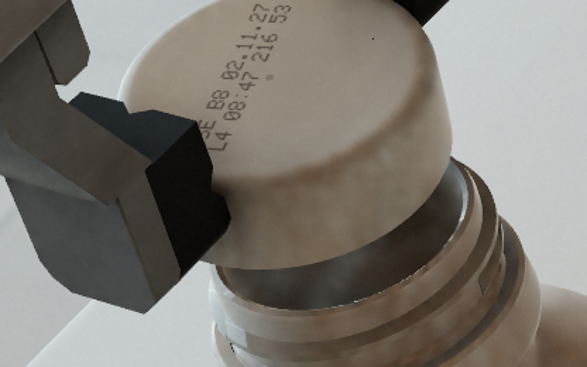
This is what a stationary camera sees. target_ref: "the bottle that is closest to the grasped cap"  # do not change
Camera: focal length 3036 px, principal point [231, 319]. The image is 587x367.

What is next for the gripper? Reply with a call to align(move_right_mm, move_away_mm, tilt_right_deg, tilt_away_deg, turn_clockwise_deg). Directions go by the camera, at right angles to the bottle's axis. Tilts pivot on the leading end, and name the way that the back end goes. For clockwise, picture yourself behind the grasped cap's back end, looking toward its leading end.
align(2.7, -7.2, -5, 7, 0)
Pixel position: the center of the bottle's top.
[339, 224]
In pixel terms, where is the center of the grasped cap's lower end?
[292, 159]
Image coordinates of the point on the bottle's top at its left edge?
[207, 273]
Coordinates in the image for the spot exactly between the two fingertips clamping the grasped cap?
[280, 135]
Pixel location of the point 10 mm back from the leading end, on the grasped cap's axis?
[276, 96]
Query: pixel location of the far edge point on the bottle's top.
[312, 150]
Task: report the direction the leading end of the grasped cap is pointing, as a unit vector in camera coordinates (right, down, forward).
[0.20, 0.71, 0.68]
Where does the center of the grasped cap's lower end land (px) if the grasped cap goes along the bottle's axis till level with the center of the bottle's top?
[307, 199]
